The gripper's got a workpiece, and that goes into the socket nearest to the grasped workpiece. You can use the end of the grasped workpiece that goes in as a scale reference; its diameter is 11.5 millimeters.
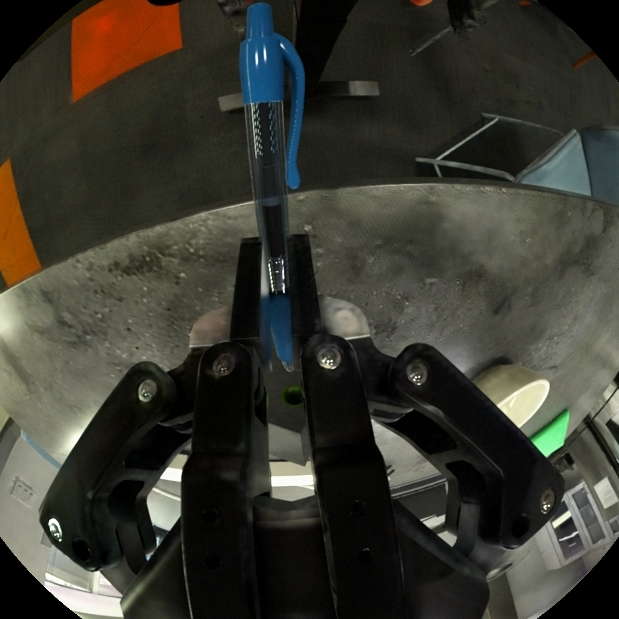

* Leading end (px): [290, 369]
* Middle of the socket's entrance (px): [294, 395]
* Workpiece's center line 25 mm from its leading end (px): [286, 337]
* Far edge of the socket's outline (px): [293, 387]
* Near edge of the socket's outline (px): [296, 404]
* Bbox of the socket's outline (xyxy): [283, 387, 306, 404]
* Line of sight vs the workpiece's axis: 33 degrees
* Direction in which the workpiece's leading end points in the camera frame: [0.01, 0.72, 0.69]
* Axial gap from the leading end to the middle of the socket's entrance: 24.1 mm
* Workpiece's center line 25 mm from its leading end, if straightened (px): [285, 330]
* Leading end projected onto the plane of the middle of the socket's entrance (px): [294, 399]
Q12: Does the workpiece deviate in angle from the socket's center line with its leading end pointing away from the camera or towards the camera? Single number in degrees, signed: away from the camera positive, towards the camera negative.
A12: 11
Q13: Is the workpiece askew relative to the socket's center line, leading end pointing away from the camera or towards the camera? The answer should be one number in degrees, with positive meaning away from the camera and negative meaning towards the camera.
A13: 11
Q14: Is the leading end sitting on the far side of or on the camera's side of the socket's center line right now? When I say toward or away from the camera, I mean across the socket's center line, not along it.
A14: Camera's side
